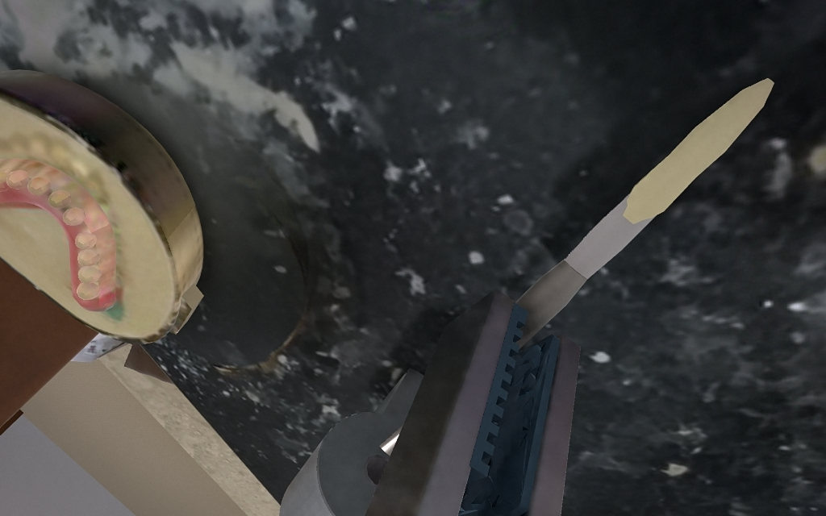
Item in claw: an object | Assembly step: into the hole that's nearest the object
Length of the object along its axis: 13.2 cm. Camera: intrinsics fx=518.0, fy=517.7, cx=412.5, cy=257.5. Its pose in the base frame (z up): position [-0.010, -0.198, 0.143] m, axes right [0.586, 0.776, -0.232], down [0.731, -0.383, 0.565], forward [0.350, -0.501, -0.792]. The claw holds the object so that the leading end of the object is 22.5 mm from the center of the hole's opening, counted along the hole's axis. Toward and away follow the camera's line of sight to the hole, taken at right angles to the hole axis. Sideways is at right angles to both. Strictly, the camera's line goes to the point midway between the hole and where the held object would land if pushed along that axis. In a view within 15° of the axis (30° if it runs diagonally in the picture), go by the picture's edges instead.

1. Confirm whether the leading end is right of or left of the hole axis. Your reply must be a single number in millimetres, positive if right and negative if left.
-3.0

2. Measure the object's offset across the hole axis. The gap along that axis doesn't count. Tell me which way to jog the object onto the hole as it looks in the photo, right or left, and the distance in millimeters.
Right, 3.0 millimeters

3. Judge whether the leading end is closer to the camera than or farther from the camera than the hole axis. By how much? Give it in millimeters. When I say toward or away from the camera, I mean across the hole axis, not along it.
8.5 mm closer

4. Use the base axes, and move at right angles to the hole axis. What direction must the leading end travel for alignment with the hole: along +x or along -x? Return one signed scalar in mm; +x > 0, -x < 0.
+5.4

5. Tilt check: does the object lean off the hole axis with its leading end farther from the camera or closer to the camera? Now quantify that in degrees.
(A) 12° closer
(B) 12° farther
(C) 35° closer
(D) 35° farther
A

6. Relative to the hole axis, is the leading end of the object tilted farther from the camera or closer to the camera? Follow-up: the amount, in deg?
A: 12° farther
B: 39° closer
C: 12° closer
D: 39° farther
C

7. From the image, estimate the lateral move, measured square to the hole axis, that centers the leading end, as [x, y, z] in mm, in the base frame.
[5.4, 2.7, -6.6]

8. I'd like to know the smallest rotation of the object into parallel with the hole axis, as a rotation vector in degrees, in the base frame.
[10, 5, 7]

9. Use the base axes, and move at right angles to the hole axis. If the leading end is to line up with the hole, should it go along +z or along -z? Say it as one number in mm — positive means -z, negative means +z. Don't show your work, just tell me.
+6.6

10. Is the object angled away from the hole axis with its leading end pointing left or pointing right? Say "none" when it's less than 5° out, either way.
none

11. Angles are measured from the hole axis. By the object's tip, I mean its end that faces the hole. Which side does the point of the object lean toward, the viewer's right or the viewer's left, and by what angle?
The viewer's left, 2°
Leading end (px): (386, 451)
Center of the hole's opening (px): (380, 472)
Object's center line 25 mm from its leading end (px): (436, 403)
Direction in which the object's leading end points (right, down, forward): [-0.57, 0.70, 0.43]
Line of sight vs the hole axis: 33°
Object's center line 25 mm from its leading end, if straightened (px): (424, 411)
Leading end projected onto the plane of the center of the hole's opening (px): (358, 481)
